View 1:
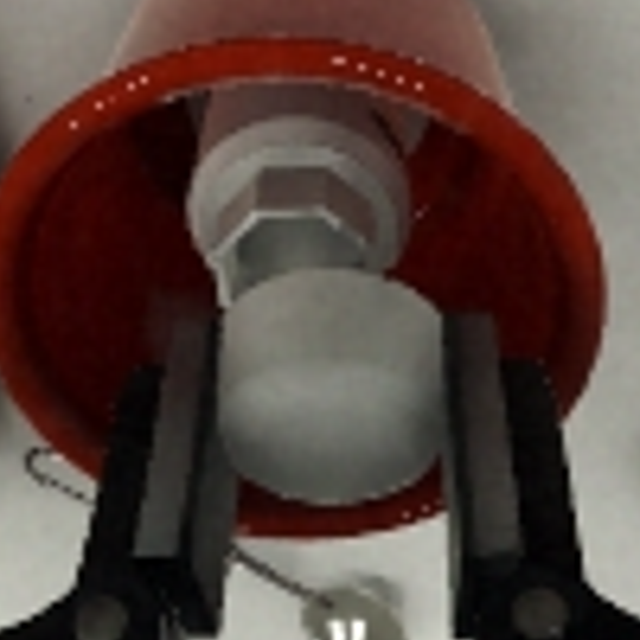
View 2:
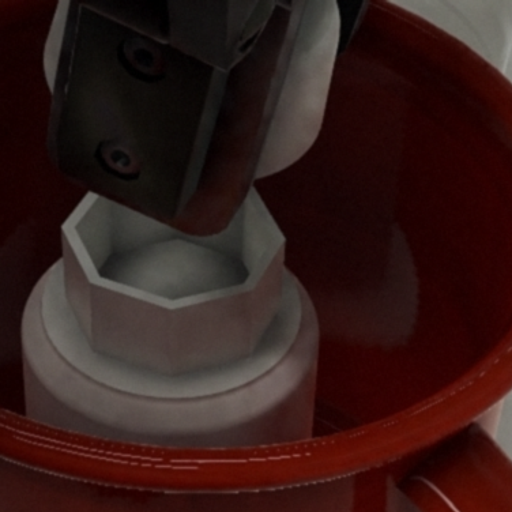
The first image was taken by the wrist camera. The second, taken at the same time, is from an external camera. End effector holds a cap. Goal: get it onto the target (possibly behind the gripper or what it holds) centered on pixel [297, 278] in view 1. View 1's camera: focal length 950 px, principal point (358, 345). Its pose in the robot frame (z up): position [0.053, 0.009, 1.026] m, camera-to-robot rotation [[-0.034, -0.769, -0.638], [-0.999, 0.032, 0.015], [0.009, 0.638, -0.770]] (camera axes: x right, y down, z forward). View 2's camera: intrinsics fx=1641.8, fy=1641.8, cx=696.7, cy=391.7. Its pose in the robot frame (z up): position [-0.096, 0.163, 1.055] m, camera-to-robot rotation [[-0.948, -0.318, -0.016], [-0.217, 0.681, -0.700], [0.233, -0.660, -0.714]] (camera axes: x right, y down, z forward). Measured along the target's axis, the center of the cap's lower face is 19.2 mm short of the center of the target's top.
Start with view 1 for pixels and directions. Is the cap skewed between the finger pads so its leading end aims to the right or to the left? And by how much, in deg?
Right, 0.1°
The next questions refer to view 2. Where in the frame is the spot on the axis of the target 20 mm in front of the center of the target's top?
(178, 105)
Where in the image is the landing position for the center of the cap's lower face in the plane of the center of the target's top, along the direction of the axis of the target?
(186, 201)
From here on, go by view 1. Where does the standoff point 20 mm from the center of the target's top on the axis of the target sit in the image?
(292, 363)
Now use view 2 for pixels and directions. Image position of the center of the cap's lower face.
(188, 80)
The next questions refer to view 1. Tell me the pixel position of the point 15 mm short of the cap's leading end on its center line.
(330, 442)
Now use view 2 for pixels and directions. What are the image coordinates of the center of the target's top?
(176, 231)
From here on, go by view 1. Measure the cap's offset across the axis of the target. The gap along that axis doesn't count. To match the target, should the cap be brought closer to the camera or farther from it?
Farther
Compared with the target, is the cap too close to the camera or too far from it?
Too close
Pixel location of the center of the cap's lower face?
(333, 350)
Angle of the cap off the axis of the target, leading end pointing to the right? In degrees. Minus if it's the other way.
0.3
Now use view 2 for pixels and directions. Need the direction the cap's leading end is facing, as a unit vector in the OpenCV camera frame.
[-0.40, 0.57, 0.71]
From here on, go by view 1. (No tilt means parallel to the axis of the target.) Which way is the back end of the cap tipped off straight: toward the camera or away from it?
The back end is tipped away from the camera.
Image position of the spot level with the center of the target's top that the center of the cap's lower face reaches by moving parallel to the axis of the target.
(334, 270)
